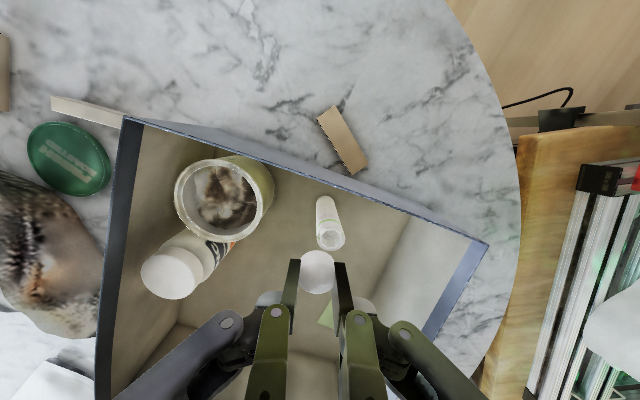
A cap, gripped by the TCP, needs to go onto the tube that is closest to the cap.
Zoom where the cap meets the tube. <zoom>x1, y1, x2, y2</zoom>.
<zoom>270, 210, 370, 310</zoom>
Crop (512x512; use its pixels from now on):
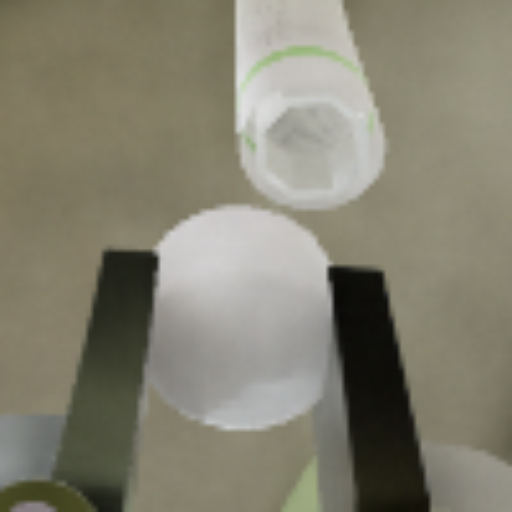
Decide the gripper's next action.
Move the cap 12.1 mm right and 2.3 mm toward the camera. Then push it straight on.
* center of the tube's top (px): (312, 148)
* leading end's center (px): (239, 285)
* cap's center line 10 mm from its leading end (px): (240, 333)
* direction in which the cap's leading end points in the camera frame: [-0.03, -0.27, 0.96]
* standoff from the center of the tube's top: 32.2 mm
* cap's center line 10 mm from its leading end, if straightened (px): (239, 334)
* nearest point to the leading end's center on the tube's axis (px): (329, 263)
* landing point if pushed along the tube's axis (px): (239, 166)
